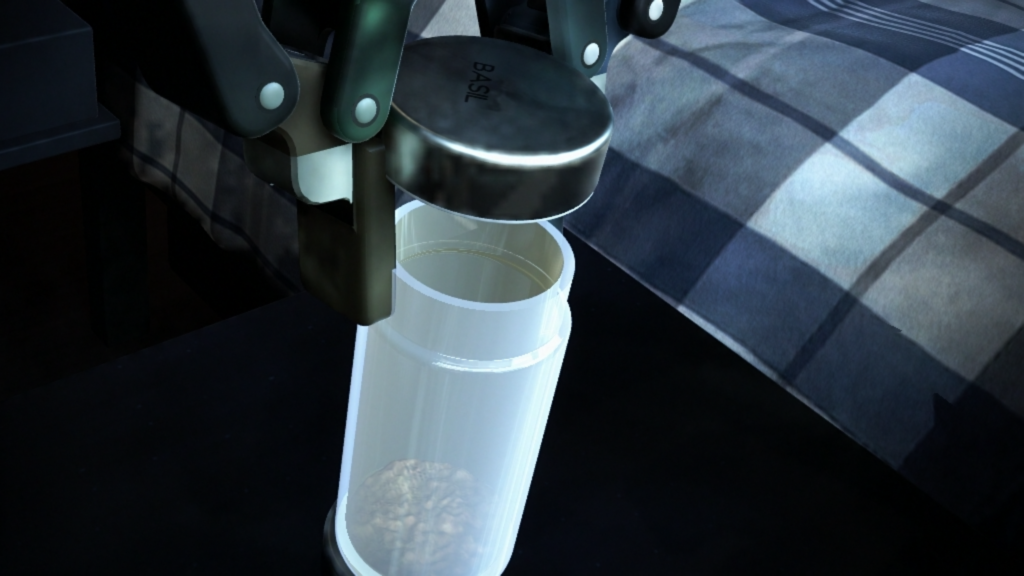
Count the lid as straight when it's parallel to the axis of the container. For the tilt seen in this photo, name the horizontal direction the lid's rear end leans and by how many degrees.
Right, 2°

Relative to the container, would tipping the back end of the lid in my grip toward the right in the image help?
No

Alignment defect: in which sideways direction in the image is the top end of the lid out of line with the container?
Right

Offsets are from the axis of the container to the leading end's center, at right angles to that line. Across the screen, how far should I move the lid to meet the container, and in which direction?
2 mm to the right

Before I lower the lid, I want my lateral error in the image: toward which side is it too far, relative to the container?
The left.

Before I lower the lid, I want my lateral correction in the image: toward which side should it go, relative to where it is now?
The right.

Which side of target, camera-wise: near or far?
Far.

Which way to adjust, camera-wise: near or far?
Near.

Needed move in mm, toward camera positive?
5 mm
